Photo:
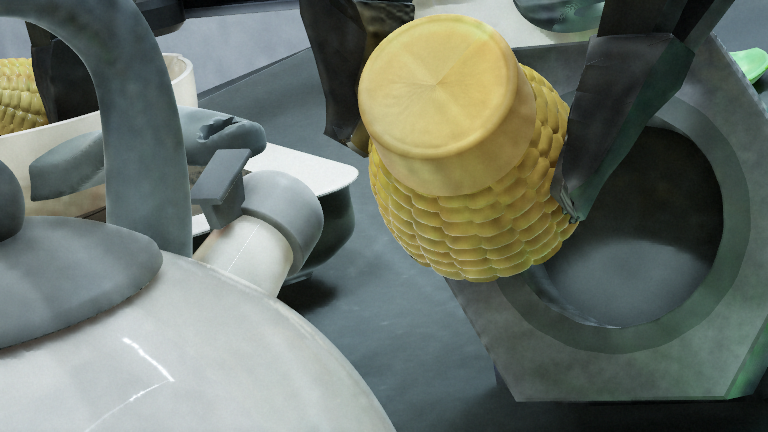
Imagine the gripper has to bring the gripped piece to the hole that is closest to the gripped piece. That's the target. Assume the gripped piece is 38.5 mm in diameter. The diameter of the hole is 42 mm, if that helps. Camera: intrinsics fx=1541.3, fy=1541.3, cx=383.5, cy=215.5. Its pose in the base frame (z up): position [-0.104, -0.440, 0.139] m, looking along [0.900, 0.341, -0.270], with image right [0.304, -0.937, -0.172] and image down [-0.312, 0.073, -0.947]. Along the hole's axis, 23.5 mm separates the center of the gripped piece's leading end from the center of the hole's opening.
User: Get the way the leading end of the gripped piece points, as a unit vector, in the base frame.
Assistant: [0.75, 0.08, -0.65]
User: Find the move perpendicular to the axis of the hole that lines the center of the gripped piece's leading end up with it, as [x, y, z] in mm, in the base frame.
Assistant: [-2.1, -17.6, -4.9]
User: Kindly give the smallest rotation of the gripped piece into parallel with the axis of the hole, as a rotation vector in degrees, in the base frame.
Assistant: [-2, -18, -4]
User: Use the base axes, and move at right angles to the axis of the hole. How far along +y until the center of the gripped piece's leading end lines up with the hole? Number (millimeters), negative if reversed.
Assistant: -18
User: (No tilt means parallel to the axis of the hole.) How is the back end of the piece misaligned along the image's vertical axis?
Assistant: Tilted up
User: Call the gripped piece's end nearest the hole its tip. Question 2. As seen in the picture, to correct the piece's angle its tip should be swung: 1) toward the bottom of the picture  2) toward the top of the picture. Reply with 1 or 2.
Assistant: 2
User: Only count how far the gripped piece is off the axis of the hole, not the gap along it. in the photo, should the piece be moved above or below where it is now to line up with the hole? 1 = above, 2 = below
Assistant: 2
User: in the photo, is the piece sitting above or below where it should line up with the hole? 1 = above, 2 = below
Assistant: 1
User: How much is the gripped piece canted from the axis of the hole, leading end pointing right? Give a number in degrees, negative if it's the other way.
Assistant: -3.9
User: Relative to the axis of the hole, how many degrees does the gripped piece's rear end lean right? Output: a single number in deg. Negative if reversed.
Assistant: 3.9
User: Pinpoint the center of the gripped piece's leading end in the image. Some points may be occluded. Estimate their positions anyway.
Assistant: [487, 184]
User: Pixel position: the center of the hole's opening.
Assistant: [612, 217]
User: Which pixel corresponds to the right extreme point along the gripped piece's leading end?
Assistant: [593, 183]
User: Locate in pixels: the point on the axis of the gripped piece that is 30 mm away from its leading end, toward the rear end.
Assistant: [449, 110]
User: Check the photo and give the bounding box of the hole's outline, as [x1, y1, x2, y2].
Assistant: [506, 108, 723, 328]
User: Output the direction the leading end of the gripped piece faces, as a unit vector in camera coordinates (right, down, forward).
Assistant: [0.26, 0.39, 0.88]
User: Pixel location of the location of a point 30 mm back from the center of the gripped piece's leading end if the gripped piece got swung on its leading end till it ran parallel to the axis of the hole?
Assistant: [434, 165]
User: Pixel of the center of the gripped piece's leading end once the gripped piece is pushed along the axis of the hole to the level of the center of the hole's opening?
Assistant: [521, 196]
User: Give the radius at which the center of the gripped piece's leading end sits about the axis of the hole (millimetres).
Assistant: 18 mm
